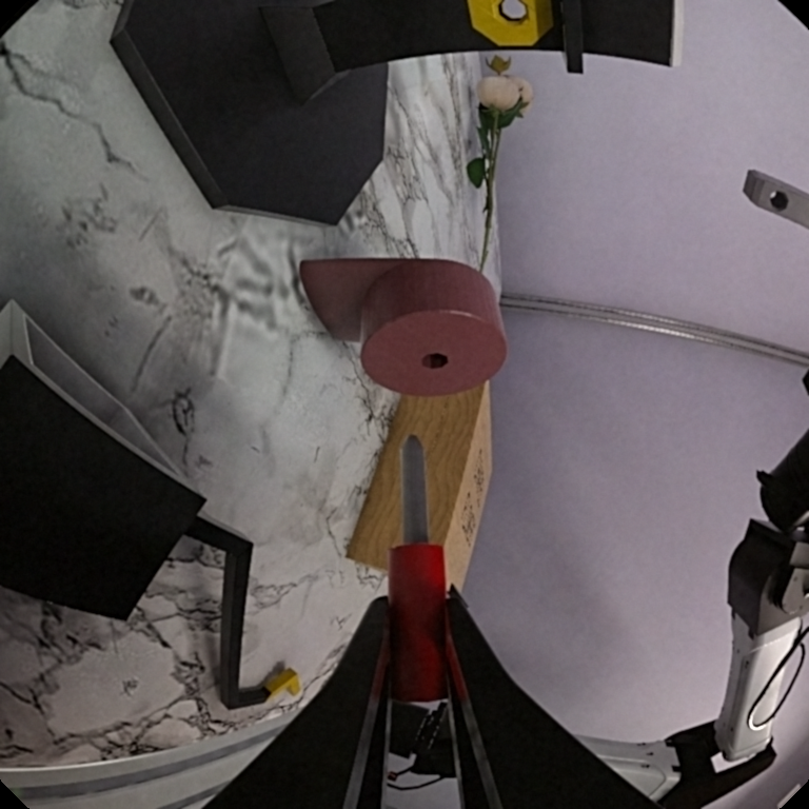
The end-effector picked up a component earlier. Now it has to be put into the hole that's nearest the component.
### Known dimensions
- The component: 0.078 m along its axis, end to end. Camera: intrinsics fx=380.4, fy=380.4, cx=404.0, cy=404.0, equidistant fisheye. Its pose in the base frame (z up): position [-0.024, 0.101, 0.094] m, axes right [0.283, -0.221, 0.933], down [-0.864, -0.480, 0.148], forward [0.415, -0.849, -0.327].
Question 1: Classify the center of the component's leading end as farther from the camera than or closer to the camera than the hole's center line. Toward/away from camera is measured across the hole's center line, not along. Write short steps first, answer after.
Leading end at [412, 436], hole at [434, 361]
Gap along the axis ≈ 30.1 mm
Pushed straight in, it lands at [409, 358]
Its miss has a component of 4.3 px closer to the camera
Scale that way ≈ 1.58 px/mm
Offset = 4.3 / 1.58 = 2.7 mm
Answer: closer

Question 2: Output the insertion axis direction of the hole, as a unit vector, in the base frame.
[0.95, 0.03, -0.31]

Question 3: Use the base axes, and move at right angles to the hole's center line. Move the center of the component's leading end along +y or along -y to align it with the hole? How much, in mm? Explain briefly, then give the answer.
Move right ≈ 9.0 mm, along [0.31, -0.15, 0.94]
Move farther from the camera ≈ 2.7 mm, along [-0.02, -0.99, -0.15]
y: 9.0 × -0.15 + 2.7 × -0.99 = -4.0 mm
Answer: -y, 4.0 mm

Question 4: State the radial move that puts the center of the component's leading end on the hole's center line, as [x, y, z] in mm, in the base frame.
[2.7, -4.0, 8.0]

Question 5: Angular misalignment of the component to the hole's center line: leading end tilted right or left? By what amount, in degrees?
left, 1 deg

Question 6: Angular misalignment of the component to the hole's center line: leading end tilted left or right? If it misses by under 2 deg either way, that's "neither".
neither

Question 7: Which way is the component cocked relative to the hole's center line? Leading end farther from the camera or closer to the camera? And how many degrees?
farther, 6 deg

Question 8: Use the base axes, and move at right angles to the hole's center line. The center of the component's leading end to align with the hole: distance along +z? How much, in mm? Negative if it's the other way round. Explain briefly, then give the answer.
Move right ≈ 9.0 mm, along [0.31, -0.15, 0.94]
Move farther from the camera ≈ 2.7 mm, along [-0.02, -0.99, -0.15]
z: 9.0 × 0.94 + 2.7 × -0.15 = 8.1 mm
Answer: 8.1

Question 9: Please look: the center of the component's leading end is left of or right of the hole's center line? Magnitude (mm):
left, 9.0 mm

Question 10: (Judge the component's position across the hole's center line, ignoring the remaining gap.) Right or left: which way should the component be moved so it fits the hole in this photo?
right
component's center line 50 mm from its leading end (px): [418, 597]
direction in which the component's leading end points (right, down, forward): [-0.03, -0.83, 0.56]
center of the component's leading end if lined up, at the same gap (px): [440, 438]
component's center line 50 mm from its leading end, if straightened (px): [417, 598]
